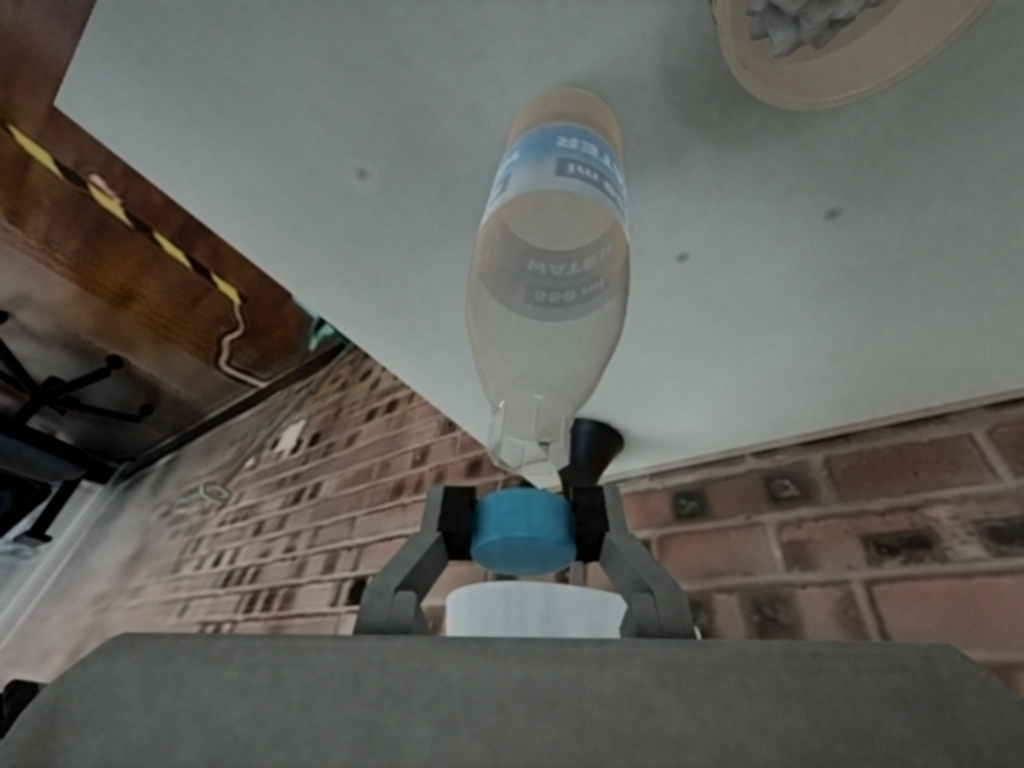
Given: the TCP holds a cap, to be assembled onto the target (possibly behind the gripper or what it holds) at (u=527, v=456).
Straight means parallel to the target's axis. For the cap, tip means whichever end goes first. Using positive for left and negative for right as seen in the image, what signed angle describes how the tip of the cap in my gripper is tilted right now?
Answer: 6°
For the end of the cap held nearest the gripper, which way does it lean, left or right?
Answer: right
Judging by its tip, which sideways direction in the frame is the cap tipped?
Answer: Left
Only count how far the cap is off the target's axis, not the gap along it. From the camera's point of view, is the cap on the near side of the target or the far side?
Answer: The far side.
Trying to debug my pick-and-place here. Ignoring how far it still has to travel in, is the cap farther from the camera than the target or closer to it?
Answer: Farther
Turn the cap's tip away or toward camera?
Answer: toward
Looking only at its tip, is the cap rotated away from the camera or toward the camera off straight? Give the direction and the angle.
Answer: Away from the camera, 3°
